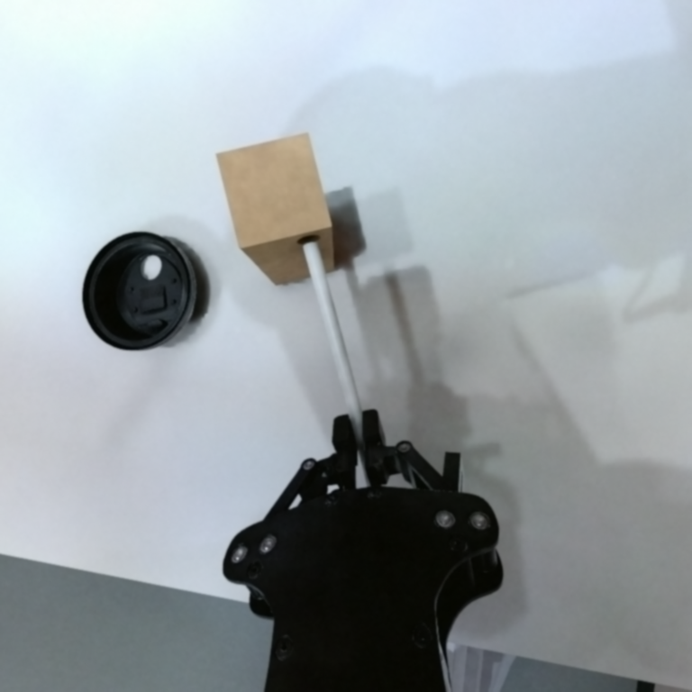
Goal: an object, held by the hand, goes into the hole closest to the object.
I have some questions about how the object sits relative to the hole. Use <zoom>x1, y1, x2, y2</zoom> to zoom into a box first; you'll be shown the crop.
<zoom>260, 220, 360, 320</zoom>
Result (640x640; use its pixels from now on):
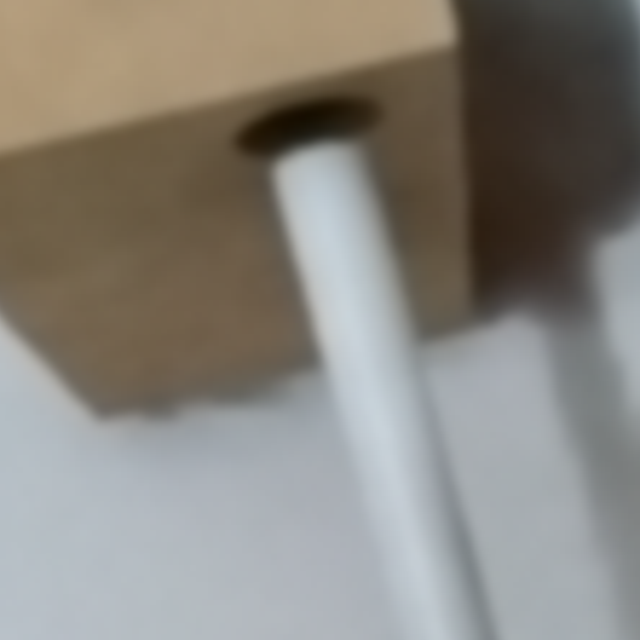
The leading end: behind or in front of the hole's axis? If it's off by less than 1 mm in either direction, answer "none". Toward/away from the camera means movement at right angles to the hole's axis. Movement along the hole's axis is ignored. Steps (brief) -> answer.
Leading end at (319, 162), hole at (309, 127)
Gap along the axis ≈ 1.8 mm
Pushed straight in, it lands at (313, 140)
Its miss has a component of 13.6 px away from the viewer
Scale that way ≈ 4.35 px/mm
Offset = 13.6 / 4.35 = 3.1 mm
=> behind
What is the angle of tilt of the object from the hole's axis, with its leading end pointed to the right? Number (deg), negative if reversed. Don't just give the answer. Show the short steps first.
Leading end at (319, 162)
30 mm back along its center line: (413, 521)
If it were straight, that would be at (409, 521)
The difference has a component of 3.8 px to the right
At about 12.38 px/mm, that's 3.8 / 12.38 = 0.3 mm
Its back end leans asin(0.3 / 30) = 1° that way, so its leading end points to the left
=> -1
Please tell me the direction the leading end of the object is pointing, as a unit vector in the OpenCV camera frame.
[-0.25, -0.97, 0.00]
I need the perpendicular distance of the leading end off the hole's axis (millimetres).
3.1 mm
